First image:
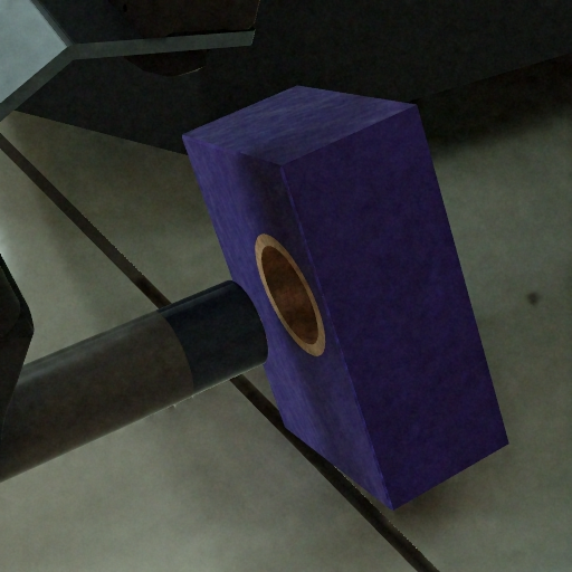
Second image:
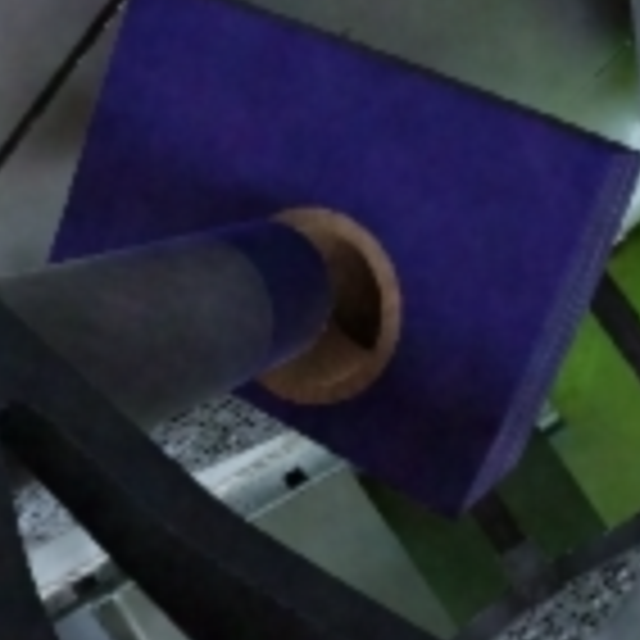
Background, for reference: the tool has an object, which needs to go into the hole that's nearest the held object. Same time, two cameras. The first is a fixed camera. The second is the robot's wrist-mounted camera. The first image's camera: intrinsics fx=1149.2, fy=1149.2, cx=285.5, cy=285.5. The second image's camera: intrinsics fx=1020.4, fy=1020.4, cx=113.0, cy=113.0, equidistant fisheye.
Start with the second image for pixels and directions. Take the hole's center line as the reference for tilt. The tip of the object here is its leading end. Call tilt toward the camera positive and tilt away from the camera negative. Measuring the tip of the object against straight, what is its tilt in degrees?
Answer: -1.7°

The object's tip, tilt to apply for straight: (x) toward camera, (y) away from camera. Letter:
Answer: x
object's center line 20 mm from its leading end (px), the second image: (207,312)

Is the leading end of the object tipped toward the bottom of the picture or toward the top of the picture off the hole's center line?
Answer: up

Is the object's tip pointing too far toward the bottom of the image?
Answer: No
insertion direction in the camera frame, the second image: [0.62, 0.04, 0.79]
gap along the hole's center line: 12.6 mm
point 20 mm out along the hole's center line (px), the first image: (223,328)
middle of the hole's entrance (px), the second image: (308,306)
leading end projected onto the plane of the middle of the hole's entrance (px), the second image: (302,283)
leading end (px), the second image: (267,290)
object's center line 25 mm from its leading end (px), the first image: (161,358)
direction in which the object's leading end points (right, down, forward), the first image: [0.86, -0.37, 0.37]
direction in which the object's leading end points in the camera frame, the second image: [0.58, -0.02, 0.82]
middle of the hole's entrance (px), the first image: (289,295)

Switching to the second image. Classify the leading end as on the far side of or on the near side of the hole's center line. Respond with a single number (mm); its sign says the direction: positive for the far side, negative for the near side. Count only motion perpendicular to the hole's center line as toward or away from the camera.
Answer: +0.1
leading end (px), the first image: (246,321)
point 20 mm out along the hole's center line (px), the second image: (251,321)
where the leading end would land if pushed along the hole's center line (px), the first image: (286,301)
